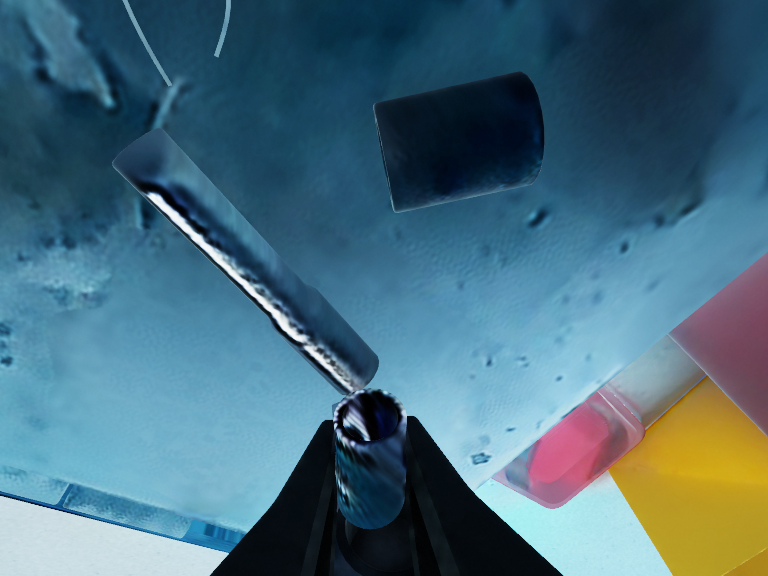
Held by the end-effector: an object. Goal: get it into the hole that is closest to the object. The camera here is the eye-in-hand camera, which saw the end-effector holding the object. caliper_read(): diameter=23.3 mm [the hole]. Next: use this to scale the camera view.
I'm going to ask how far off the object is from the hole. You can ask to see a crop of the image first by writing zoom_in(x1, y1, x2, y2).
zoom_in(220, 320, 470, 570)
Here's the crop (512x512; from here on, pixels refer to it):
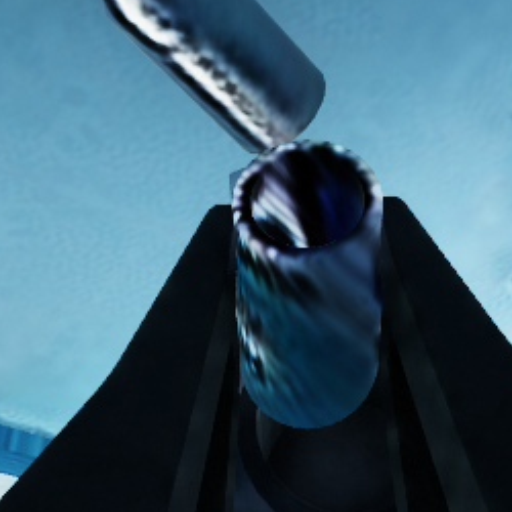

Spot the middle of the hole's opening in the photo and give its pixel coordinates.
[348, 413]

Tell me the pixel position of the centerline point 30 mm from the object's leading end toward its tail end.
[307, 210]

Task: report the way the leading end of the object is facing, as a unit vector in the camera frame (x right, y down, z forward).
[-0.01, 0.83, 0.56]

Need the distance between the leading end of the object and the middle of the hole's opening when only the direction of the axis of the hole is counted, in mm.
3.0 mm

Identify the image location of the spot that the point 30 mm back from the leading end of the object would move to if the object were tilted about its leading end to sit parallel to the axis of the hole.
[307, 193]

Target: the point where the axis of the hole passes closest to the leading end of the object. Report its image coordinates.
[349, 400]

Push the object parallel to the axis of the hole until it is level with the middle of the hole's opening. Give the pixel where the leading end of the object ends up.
[309, 370]

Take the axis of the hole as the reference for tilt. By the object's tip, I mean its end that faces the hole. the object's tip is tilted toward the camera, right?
no

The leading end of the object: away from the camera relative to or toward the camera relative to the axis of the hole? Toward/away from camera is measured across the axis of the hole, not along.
away
